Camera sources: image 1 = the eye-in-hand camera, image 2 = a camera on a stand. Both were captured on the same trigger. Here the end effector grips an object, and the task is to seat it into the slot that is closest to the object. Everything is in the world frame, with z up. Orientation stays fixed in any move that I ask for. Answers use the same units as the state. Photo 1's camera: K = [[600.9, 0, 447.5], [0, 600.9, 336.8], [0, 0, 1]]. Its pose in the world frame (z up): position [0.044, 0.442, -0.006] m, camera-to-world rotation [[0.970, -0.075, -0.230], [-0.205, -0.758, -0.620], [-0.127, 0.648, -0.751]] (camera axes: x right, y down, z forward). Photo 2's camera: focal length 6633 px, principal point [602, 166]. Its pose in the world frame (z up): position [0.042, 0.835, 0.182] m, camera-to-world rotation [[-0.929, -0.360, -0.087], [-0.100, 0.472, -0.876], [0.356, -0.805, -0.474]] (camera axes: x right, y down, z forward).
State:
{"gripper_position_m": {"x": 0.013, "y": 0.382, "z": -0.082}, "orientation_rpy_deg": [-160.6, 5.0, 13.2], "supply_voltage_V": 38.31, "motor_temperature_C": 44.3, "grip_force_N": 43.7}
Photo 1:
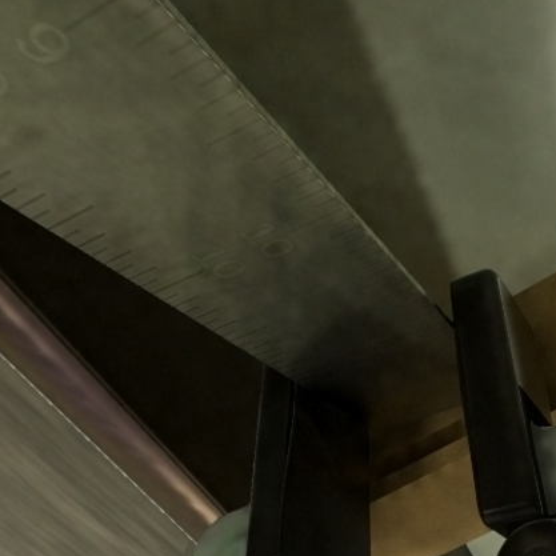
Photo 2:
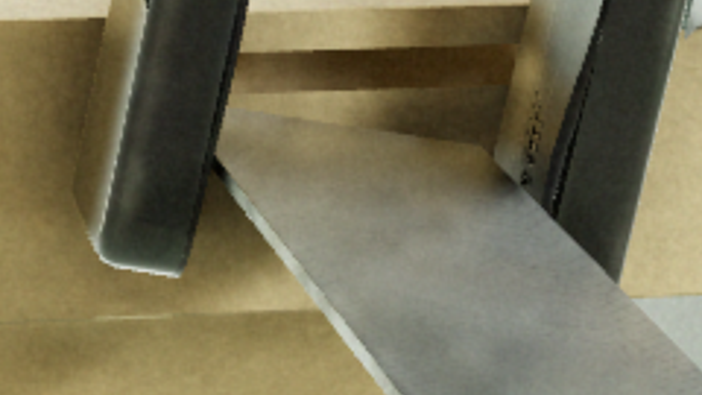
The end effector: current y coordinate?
0.382 m
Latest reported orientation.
[-160.6, 5.0, 13.2]
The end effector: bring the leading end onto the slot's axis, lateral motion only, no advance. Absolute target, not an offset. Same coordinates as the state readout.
{"x": 0.011, "y": 0.380, "z": -0.077}
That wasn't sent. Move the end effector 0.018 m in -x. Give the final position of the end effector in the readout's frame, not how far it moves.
{"x": -0.005, "y": 0.382, "z": -0.082}
